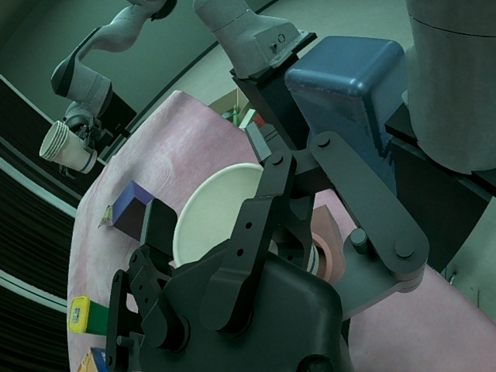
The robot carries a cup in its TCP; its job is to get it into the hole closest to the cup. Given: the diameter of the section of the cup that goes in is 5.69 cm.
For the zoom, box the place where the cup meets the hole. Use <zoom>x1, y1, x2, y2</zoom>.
<zoom>200, 190, 370, 360</zoom>
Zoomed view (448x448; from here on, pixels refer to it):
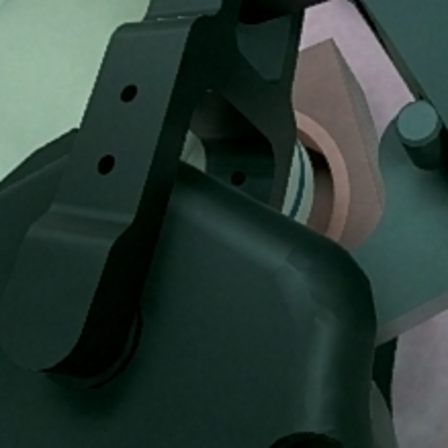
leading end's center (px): (231, 196)
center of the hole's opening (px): (245, 201)
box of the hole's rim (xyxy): [165, 118, 334, 291]
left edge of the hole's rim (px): (165, 218)
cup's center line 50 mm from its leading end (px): (141, 139)
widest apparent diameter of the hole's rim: 182 px
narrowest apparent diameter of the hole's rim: 159 px
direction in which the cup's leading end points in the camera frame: [0.55, 0.52, 0.65]
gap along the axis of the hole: 14.6 mm
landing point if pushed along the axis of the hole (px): (249, 207)
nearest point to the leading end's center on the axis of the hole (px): (227, 190)
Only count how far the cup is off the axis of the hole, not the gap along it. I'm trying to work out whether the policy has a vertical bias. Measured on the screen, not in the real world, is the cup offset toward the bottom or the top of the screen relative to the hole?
Bottom
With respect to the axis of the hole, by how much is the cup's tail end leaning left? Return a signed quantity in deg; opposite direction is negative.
+1
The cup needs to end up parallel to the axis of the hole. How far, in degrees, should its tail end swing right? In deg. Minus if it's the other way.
+1
